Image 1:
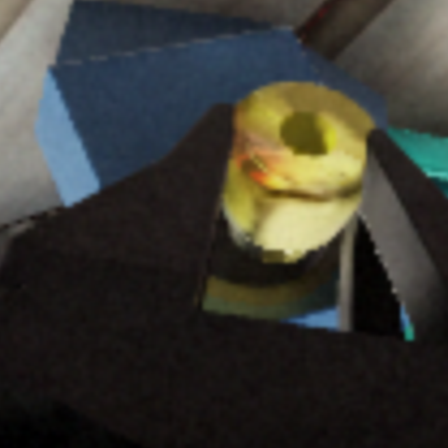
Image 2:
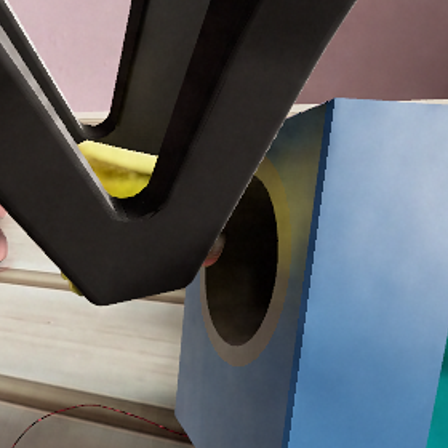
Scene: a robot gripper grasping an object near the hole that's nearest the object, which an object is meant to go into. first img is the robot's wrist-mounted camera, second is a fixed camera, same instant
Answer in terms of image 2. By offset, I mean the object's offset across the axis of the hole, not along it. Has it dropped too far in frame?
No
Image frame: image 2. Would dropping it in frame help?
Yes
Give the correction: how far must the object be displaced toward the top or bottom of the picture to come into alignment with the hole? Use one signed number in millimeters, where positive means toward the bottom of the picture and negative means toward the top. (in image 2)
+5.6 mm
